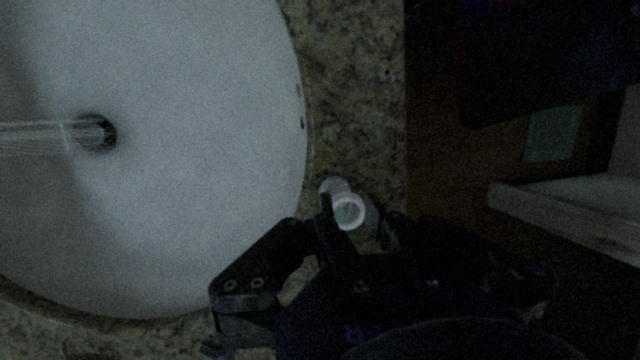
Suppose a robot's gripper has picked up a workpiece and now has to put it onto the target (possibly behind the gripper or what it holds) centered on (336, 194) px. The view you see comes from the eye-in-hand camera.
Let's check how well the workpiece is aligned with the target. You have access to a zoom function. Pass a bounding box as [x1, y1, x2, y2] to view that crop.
[290, 160, 390, 260]
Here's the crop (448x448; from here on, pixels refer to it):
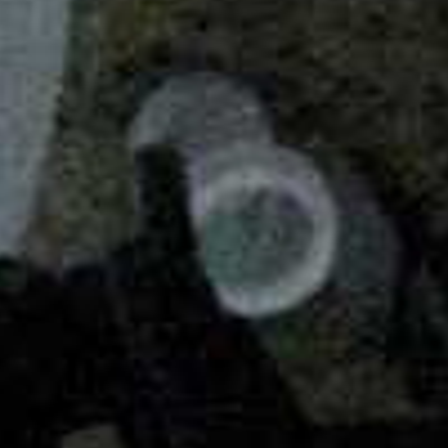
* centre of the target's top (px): (206, 154)
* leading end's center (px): (247, 220)
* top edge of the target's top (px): (208, 90)
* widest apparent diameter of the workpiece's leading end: 173 px
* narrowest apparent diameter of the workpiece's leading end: 151 px
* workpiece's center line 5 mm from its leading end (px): (252, 233)
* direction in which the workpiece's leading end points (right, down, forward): [-0.06, -0.35, 0.94]
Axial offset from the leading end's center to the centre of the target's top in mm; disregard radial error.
Unclear from this far: probably 18 to 40 mm. A closer look would settle it.
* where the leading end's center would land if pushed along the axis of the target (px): (218, 175)
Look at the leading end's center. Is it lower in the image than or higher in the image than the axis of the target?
lower
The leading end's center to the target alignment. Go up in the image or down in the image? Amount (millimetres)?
5 mm up
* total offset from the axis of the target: 5 mm
